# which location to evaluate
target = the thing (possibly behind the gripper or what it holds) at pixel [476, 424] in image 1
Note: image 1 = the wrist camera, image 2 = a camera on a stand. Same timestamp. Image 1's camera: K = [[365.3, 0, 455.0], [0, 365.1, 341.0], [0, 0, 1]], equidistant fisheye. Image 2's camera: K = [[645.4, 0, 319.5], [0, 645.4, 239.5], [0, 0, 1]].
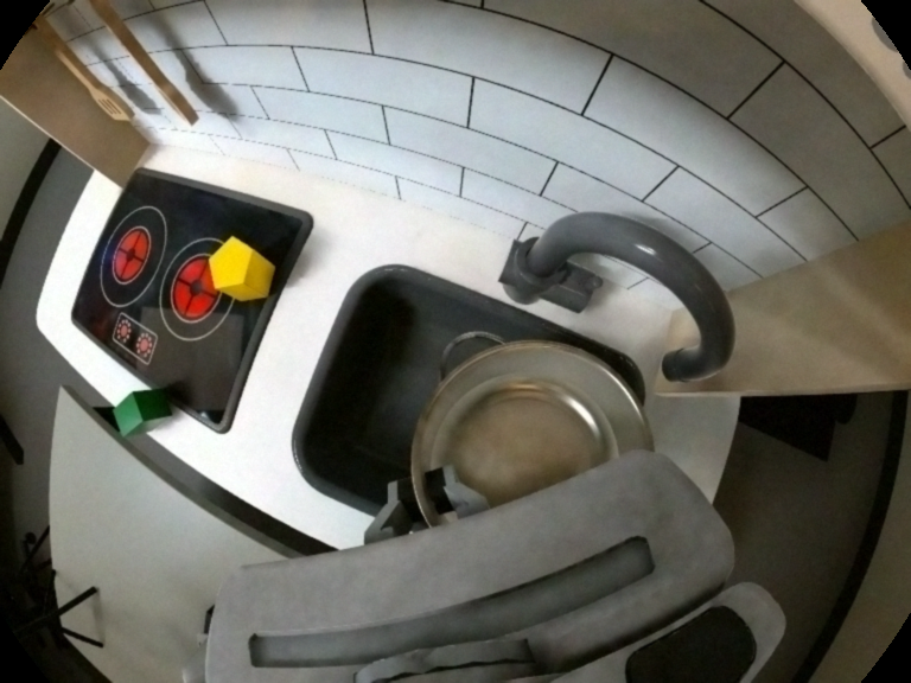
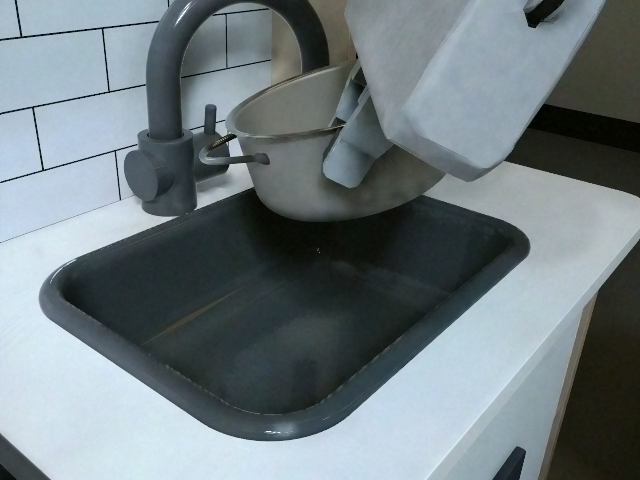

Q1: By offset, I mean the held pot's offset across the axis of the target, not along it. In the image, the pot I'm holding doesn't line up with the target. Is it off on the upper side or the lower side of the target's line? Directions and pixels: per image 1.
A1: lower
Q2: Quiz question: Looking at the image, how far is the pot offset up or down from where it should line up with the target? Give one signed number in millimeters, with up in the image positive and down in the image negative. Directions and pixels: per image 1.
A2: -22.7 mm
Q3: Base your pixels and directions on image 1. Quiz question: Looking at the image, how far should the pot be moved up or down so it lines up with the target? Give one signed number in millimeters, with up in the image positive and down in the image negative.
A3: +22.7 mm
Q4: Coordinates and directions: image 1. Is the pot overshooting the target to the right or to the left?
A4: right
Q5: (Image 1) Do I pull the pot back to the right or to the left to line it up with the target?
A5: left
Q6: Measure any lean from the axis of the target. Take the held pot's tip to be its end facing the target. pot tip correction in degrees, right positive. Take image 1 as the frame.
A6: -5
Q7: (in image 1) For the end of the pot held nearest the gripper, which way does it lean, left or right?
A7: left
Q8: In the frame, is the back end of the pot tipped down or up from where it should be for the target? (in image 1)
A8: up
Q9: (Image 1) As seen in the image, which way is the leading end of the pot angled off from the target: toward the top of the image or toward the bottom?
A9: bottom
